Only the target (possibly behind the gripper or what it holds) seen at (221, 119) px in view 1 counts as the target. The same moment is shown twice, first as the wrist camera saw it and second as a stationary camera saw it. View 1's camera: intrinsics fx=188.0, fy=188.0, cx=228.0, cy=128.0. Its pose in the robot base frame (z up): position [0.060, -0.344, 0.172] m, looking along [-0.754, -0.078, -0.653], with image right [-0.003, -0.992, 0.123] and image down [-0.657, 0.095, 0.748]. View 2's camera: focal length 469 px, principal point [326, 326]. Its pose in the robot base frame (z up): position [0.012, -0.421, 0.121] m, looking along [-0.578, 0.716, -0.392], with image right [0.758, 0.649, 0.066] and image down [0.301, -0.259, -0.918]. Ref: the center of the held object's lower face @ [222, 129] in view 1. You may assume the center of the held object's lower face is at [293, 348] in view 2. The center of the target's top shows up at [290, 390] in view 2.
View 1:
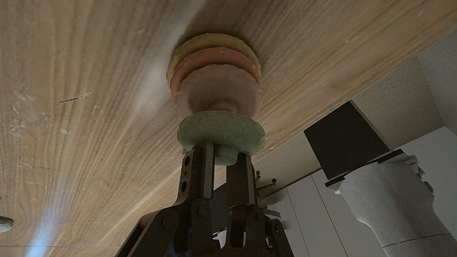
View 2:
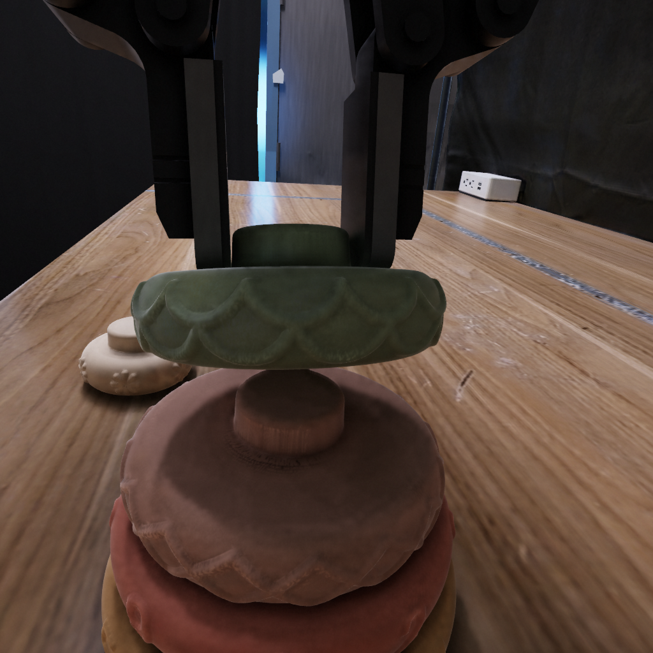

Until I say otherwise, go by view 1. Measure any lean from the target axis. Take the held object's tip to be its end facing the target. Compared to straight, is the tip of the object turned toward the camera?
Yes
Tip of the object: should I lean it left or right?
Left.
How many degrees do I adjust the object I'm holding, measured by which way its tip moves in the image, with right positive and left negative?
-12°
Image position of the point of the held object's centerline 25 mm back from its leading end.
[219, 159]
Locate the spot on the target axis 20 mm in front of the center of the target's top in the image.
[223, 138]
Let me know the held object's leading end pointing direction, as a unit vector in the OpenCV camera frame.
[0.07, -0.90, 0.44]
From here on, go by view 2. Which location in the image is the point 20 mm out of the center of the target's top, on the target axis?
[294, 311]
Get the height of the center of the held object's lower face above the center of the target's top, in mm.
11.0 mm
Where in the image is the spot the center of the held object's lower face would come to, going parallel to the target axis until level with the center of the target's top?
[291, 390]
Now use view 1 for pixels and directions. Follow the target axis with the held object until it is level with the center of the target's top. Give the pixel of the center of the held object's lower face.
[221, 119]
